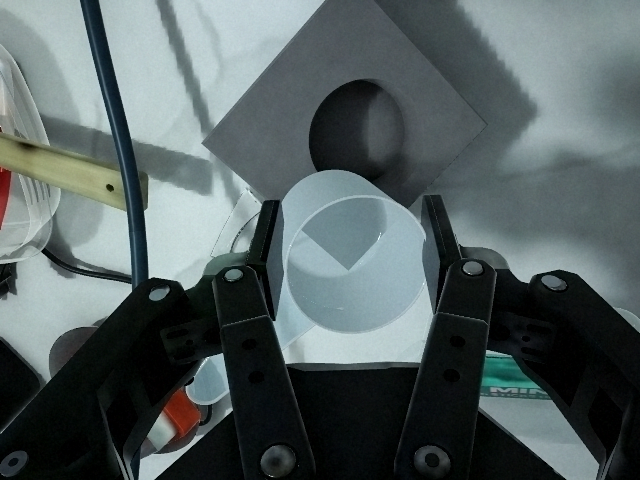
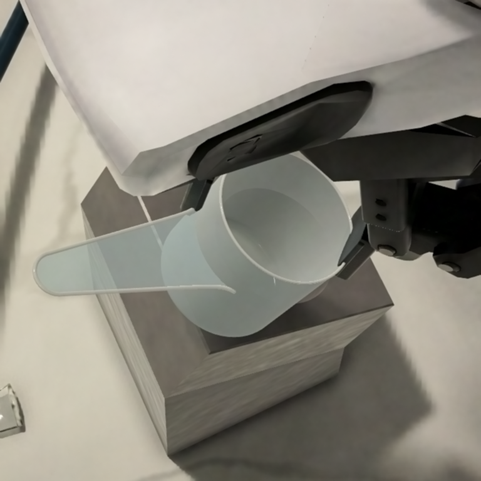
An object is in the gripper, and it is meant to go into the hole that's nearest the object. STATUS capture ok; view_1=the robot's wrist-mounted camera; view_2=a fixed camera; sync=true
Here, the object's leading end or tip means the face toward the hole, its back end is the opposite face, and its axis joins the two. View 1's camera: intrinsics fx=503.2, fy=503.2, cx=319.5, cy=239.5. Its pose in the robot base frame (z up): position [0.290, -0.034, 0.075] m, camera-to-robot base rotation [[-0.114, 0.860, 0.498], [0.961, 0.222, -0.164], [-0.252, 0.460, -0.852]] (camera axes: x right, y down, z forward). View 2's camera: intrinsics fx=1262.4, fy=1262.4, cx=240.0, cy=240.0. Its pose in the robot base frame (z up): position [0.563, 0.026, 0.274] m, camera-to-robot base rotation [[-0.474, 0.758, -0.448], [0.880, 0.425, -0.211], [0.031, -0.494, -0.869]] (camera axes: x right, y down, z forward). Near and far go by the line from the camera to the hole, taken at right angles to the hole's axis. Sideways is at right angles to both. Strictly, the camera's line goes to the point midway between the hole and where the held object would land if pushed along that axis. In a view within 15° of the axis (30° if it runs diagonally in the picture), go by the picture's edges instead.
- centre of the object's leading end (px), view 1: (331, 223)
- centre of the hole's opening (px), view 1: (367, 140)
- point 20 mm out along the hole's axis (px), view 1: (379, 145)
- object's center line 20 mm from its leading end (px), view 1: (341, 239)
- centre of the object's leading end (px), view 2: (218, 277)
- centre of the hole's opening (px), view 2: (275, 244)
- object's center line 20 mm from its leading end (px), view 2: (246, 252)
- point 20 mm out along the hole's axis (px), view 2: (301, 216)
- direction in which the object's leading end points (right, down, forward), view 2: [-0.46, 0.44, 0.77]
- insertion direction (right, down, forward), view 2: [-0.44, 0.49, 0.75]
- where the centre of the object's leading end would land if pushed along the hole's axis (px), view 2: (209, 288)
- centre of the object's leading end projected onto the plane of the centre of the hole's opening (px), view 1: (328, 219)
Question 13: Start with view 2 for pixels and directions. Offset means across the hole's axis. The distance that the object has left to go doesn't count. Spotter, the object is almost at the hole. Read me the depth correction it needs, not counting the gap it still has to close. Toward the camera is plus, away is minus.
-35.3 mm
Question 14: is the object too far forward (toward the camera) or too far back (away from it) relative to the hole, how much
too far forward, 35.3 mm
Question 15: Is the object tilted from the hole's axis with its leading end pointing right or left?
left
